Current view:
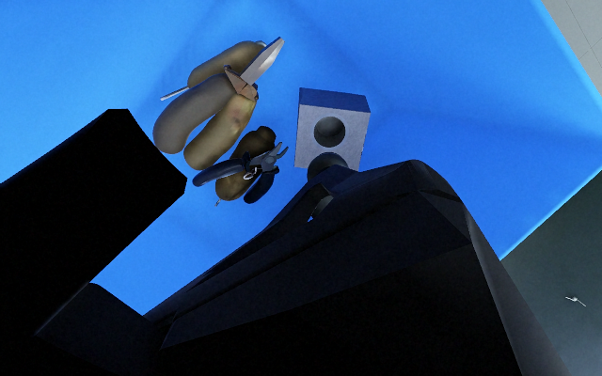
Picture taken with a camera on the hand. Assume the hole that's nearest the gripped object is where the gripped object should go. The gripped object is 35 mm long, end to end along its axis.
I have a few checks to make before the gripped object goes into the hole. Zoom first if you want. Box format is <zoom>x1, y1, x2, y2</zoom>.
<zoom>230, 50, 430, 250</zoom>
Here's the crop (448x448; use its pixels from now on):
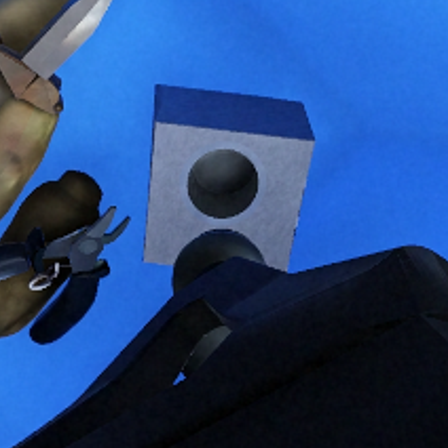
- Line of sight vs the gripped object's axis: 25.6°
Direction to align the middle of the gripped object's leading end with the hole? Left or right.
Left
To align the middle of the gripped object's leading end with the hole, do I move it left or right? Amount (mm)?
1.1 mm left
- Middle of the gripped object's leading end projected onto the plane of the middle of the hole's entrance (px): [227, 161]
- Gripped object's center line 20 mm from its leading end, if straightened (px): [219, 308]
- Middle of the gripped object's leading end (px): [222, 259]
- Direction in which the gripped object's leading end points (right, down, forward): [0.12, -0.50, 0.86]
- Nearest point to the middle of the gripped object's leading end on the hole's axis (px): [214, 289]
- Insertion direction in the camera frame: [0.11, -0.51, 0.86]
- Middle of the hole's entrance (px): [222, 184]
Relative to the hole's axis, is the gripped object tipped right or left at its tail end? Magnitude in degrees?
0.8° left
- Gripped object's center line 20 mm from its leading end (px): [217, 307]
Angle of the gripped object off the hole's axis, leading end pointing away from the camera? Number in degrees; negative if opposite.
0.6
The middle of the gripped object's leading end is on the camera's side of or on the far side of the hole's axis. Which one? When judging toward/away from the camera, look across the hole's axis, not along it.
Camera's side
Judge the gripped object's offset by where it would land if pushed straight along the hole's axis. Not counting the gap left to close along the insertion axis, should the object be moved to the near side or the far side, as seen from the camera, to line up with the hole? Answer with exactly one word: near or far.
far
